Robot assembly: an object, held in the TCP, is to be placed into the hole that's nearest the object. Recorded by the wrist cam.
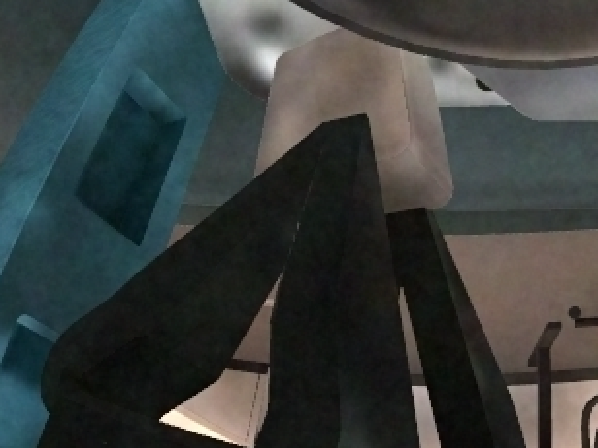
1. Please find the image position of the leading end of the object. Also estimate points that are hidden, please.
(288, 140)

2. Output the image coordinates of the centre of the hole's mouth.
(136, 152)

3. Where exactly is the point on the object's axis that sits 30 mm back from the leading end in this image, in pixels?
(399, 103)

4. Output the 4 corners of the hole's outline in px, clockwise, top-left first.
(136, 63), (188, 117), (140, 247), (71, 195)

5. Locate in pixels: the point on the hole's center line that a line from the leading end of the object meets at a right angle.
(254, 120)

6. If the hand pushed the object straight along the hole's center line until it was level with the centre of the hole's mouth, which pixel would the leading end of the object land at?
(172, 168)

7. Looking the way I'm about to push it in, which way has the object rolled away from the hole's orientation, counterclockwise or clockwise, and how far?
Counterclockwise, 2°.

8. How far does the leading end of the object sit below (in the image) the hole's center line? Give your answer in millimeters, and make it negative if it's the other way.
6.6

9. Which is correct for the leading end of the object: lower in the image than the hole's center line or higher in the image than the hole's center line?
lower

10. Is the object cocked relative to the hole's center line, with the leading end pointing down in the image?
yes

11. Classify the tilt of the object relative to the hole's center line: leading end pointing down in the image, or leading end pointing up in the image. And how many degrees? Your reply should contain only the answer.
down, 4°

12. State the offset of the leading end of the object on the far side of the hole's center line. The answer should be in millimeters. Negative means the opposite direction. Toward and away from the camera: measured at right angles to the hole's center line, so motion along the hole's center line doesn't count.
12.4

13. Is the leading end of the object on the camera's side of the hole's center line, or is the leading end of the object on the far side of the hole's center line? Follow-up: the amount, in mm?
far side, 12.4 mm
